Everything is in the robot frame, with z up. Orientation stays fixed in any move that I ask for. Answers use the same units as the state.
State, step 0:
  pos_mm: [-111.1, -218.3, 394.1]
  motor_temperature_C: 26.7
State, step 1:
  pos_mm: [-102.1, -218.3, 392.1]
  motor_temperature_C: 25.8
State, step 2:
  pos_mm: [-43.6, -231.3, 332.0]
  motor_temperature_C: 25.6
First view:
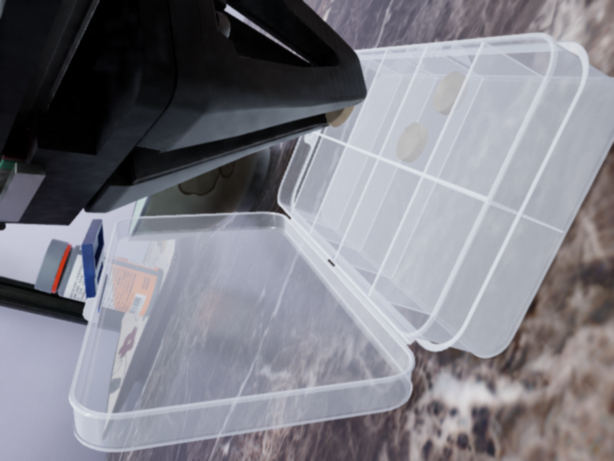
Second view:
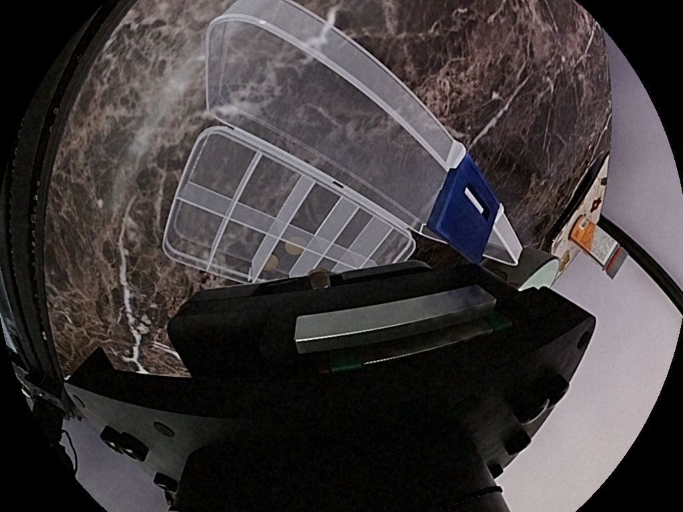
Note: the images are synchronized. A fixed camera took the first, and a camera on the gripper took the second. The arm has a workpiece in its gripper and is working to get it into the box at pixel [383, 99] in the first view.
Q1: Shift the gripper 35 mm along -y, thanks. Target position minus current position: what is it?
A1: [0.0, -35.0, 0.0]
